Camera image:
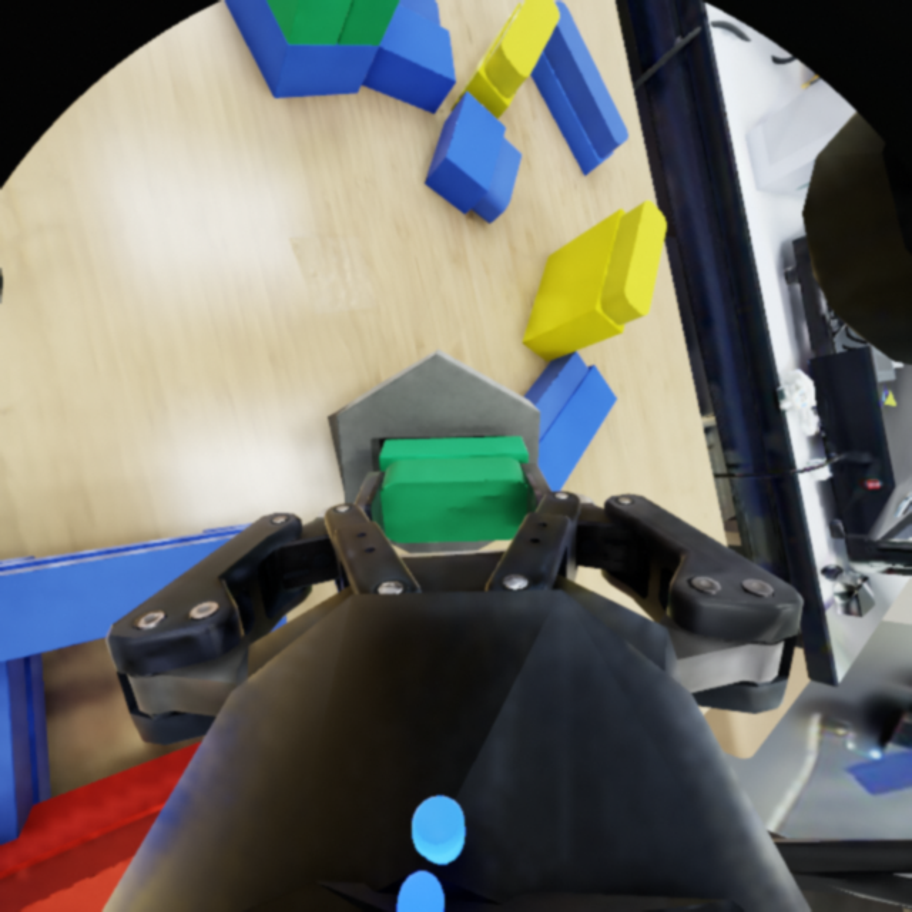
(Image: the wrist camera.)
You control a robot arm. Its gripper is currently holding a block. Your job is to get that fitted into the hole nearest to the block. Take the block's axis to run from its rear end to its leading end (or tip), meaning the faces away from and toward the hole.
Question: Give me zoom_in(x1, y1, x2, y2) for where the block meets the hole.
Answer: zoom_in(200, 310, 540, 650)
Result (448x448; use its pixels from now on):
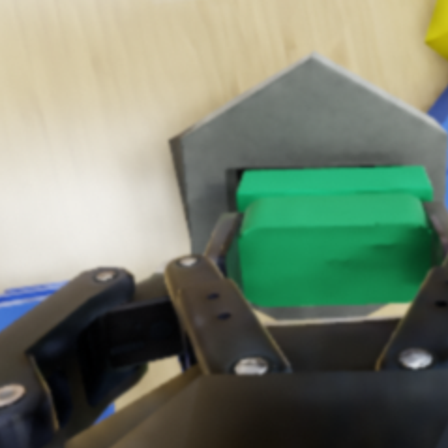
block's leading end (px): (334, 208)
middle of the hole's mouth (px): (316, 210)
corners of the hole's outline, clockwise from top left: (224, 168), (405, 164), (403, 250), (231, 254)
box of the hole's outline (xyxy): [224, 164, 405, 254]
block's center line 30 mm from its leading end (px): (336, 250)
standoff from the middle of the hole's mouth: 6.7 mm
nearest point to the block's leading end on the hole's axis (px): (316, 216)
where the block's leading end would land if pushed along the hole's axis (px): (334, 202)
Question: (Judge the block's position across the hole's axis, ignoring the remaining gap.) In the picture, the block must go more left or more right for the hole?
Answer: More left
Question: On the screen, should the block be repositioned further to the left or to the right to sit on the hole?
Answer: It should be repositioned further to the left.
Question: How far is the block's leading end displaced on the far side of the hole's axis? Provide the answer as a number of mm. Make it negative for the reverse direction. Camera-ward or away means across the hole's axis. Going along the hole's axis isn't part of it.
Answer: -3.3
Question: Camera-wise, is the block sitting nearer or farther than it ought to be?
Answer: nearer
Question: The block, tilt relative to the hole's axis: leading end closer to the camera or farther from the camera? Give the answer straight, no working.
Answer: closer
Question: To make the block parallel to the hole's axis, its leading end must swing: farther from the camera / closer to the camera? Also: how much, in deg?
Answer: farther, 7 deg
